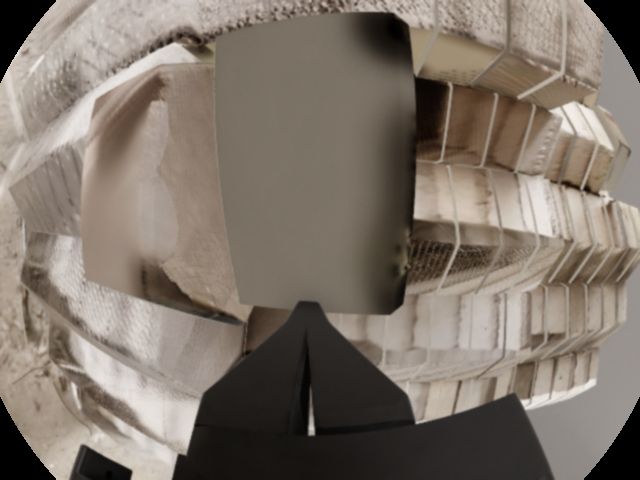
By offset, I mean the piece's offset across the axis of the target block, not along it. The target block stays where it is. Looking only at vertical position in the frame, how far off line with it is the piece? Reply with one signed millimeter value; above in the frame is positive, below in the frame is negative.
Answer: +21.4 mm
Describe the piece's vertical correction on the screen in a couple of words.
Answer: Move it down
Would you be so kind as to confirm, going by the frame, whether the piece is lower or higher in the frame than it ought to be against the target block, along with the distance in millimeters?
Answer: Higher, 21.4 mm
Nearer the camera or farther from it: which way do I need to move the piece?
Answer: Nearer the camera.
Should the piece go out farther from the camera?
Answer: No
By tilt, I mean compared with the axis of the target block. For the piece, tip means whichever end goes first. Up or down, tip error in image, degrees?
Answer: Down 1.7°
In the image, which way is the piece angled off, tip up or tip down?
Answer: Tip down
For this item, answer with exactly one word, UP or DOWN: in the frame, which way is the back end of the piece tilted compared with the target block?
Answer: UP
